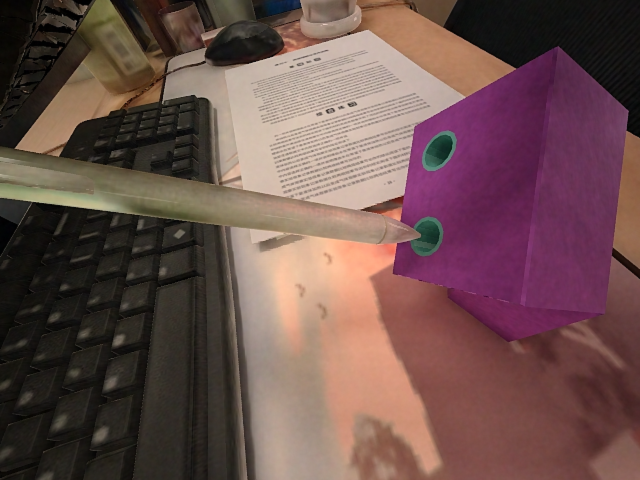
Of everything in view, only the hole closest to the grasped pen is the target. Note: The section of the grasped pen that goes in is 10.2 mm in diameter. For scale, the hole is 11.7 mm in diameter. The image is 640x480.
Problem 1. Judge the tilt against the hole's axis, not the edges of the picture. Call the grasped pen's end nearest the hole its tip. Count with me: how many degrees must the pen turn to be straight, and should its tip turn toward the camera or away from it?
2.2 degrees, away from the camera.

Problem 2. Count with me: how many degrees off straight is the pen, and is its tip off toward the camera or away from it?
2.2 degrees, toward the camera.

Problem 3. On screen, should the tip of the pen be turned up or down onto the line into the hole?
down

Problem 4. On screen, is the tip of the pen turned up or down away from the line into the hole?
up
